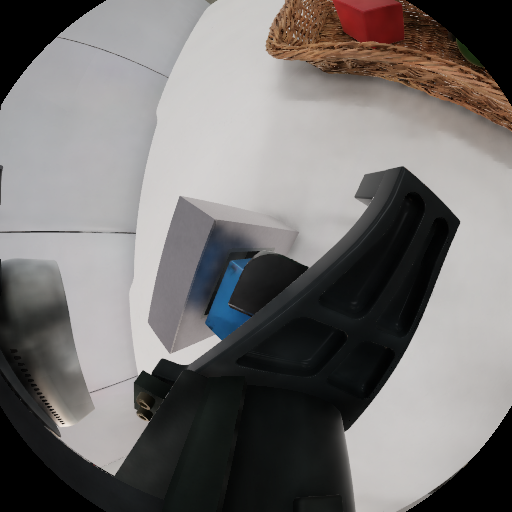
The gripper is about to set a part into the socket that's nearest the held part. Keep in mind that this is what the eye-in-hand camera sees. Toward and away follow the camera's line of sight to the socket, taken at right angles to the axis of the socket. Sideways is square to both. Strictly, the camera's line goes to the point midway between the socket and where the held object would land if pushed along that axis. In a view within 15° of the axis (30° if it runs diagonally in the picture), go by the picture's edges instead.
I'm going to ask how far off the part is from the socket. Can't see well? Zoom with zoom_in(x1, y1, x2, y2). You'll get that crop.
zoom_in(170, 210, 320, 360)
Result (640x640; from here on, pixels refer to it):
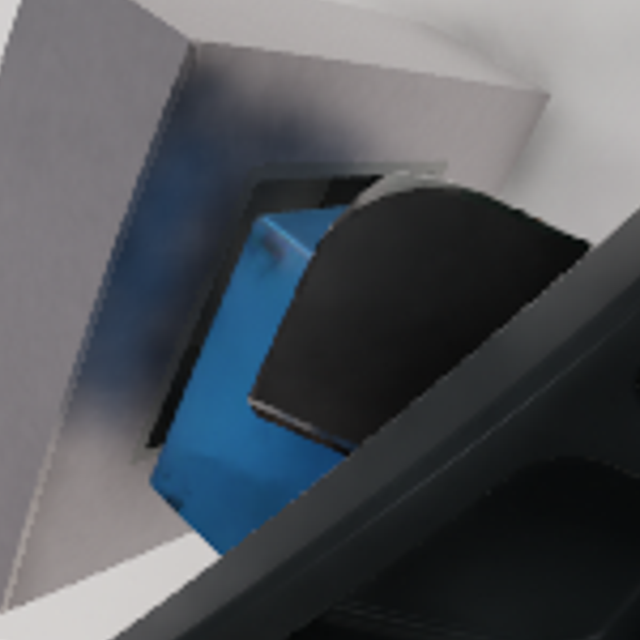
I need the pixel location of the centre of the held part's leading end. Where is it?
(300, 332)
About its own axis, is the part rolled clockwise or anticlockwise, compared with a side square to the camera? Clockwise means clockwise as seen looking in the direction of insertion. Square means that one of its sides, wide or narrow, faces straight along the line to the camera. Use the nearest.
Anticlockwise
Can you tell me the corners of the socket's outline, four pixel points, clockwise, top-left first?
(256, 180), (437, 172), (328, 385), (144, 451)
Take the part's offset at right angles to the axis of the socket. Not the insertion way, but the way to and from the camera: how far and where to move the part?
4 mm farther from the camera
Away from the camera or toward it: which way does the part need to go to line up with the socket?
away
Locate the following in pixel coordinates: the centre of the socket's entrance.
(299, 304)
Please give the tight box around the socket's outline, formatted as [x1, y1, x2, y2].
[144, 172, 437, 451]
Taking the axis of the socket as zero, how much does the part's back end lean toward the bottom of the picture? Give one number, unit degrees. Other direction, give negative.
-0.6
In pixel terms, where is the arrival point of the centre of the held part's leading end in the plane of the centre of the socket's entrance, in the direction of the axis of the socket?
(278, 313)
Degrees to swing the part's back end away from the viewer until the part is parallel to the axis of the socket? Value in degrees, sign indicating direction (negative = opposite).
0.4
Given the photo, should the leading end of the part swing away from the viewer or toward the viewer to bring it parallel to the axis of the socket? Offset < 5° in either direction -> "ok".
ok
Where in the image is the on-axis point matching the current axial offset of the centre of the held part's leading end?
(321, 322)
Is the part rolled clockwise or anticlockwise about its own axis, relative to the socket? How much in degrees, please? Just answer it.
0.4° anticlockwise
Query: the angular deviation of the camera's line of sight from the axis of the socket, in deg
64.0
